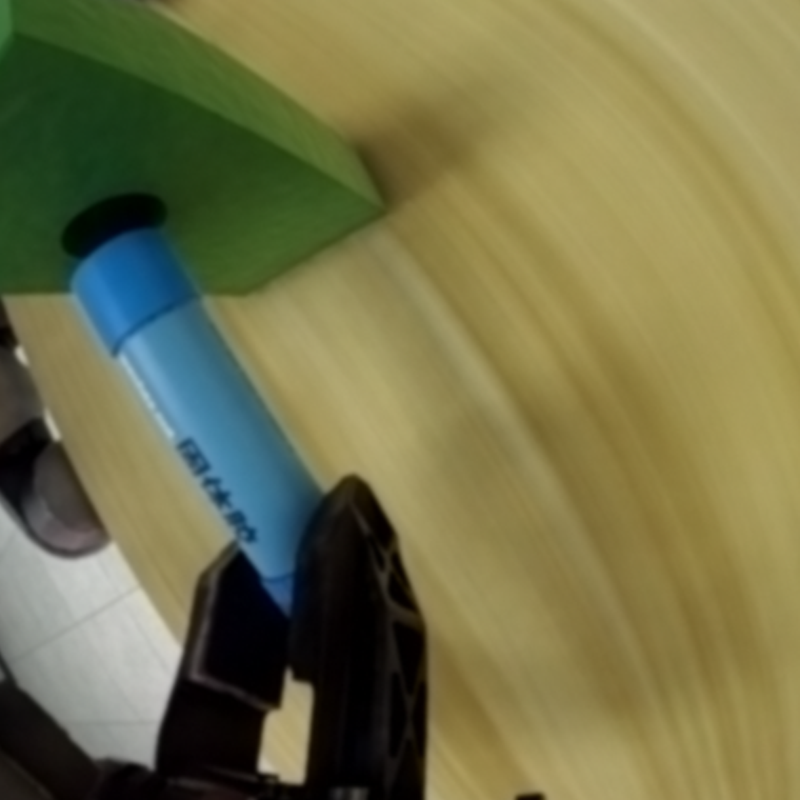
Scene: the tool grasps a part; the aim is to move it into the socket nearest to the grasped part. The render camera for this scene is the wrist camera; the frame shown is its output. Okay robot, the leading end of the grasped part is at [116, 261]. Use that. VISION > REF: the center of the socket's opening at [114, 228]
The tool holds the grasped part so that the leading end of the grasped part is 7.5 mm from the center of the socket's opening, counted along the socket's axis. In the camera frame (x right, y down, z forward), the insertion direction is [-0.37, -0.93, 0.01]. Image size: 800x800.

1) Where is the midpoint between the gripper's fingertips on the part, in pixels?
[303, 498]

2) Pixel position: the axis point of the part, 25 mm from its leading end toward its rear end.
[166, 343]

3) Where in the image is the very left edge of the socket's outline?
[61, 248]

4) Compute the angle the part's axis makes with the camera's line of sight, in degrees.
67

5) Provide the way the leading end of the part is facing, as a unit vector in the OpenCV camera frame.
[-0.54, -0.84, -0.10]

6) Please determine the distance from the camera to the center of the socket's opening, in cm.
12.1 cm

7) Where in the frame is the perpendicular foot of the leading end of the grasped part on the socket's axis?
[122, 253]

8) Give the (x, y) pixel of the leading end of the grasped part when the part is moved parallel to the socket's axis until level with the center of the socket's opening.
[109, 237]

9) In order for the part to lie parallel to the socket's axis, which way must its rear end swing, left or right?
Left

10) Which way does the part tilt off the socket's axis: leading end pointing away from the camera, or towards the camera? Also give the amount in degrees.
3 deg towards

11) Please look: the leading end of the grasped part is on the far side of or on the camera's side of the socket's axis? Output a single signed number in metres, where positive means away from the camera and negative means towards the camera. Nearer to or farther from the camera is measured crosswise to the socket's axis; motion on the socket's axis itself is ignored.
0.0034

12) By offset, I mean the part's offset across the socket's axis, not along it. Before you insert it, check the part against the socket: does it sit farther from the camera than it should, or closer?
Farther

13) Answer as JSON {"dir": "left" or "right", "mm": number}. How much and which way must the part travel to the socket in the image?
{"dir": "right", "mm": 1.9}

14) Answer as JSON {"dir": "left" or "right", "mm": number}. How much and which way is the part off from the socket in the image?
{"dir": "left", "mm": 1.9}
